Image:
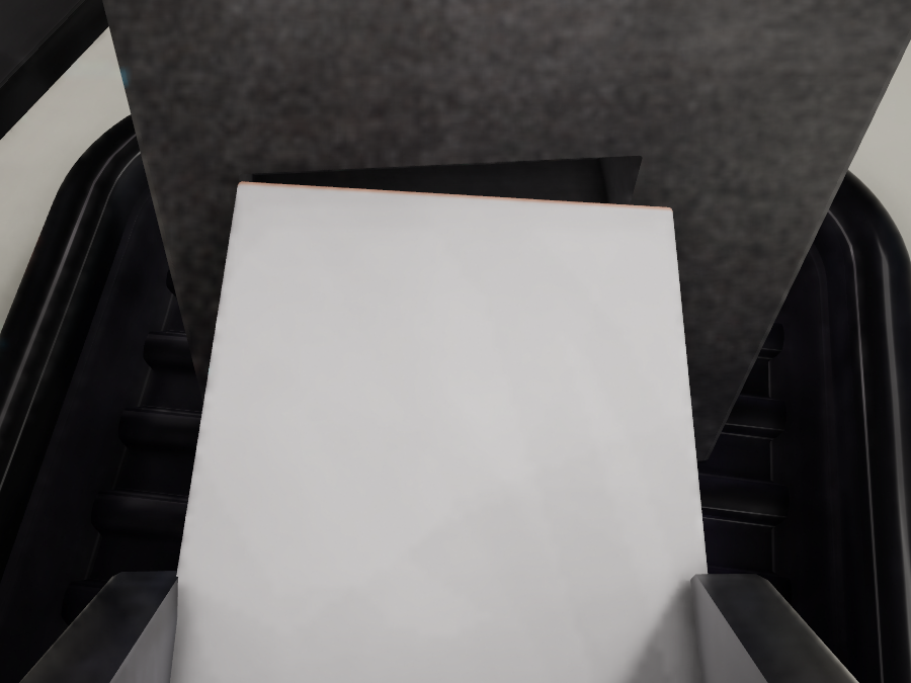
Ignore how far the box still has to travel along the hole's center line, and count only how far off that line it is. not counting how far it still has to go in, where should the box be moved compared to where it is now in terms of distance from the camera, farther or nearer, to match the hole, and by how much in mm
farther, 10.1 mm

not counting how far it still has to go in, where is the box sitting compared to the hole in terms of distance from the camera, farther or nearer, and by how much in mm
nearer, 10.1 mm

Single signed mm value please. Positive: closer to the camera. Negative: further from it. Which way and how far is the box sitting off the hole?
10.1

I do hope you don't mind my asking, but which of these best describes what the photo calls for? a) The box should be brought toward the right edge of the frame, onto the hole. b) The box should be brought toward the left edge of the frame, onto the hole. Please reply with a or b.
b

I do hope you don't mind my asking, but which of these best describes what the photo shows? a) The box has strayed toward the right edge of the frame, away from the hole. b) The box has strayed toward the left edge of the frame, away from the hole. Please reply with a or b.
a

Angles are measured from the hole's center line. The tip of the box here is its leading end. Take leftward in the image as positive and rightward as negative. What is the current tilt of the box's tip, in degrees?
-7°

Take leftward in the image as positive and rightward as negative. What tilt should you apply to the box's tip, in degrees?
7°

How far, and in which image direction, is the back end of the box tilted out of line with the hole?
7° to the left
